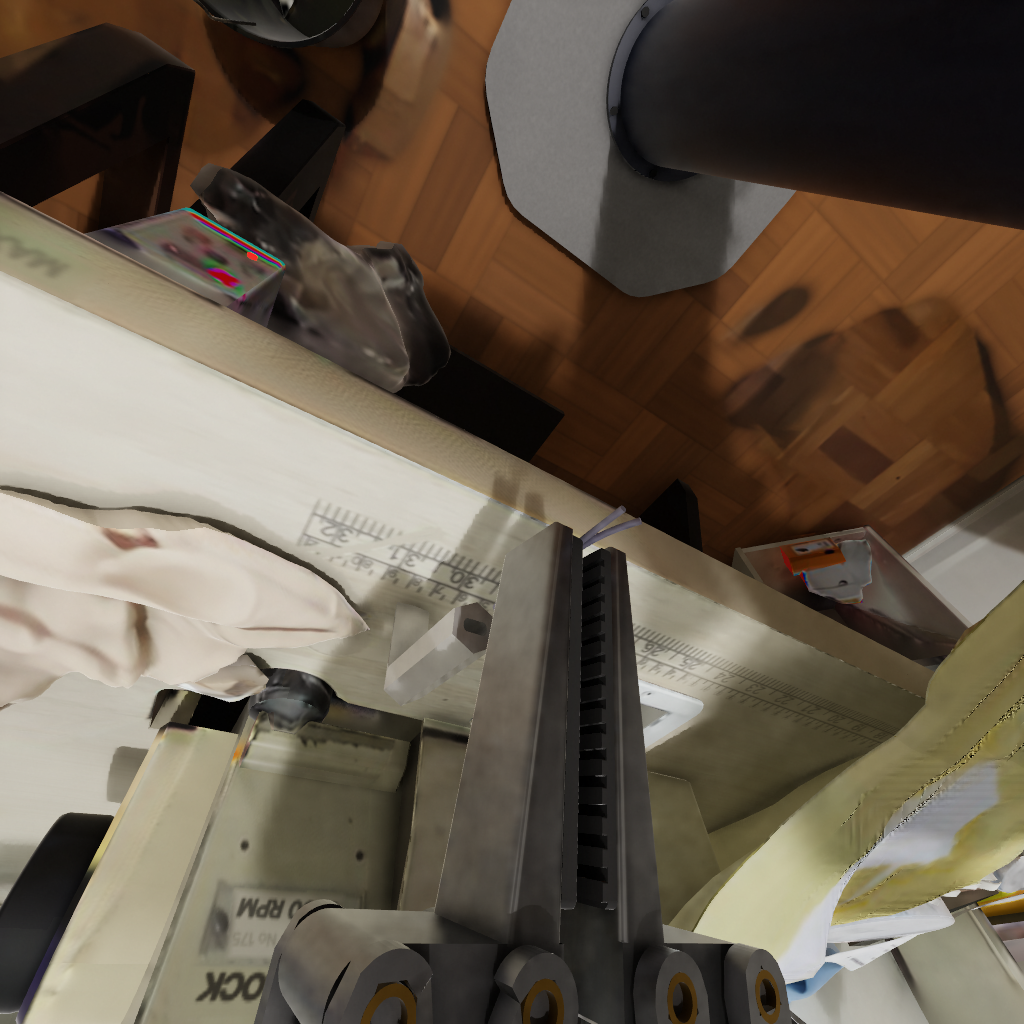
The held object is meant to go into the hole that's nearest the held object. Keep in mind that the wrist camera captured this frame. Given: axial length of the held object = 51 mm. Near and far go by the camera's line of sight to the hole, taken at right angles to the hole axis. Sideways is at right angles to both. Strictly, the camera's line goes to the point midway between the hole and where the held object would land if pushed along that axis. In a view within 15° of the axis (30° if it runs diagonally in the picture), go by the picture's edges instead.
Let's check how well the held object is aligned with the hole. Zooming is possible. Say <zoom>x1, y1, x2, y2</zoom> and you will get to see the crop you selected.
<zoom>430, 580, 530, 680</zoom>
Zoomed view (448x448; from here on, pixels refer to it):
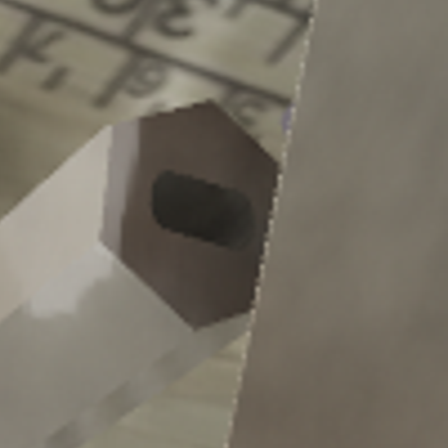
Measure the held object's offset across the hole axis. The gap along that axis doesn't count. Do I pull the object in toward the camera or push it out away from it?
Pull it in toward the camera, 2.3 mm.
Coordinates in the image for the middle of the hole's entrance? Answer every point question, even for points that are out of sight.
[203, 210]
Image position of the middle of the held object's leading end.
[298, 140]
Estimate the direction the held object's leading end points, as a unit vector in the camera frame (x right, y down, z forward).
[-0.54, 0.54, 0.64]
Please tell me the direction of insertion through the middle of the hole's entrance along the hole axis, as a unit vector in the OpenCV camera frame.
[-0.53, 0.54, 0.65]
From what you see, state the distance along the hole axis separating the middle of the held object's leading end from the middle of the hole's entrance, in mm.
8.6 mm
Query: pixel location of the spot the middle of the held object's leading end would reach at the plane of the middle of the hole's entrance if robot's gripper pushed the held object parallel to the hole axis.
[229, 195]
